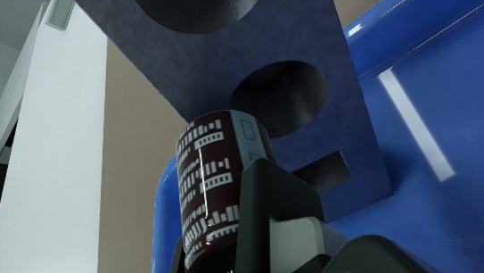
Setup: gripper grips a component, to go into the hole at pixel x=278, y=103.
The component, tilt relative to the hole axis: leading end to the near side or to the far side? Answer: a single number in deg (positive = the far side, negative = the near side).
+5
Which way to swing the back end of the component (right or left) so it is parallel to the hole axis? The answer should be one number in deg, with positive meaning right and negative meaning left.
+2
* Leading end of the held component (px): (222, 144)
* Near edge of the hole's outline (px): (268, 64)
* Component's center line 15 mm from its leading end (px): (229, 178)
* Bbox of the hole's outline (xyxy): [227, 60, 327, 139]
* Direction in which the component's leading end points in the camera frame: [-0.16, -0.70, 0.70]
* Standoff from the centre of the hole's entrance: 9.7 mm
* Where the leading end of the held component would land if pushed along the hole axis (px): (216, 123)
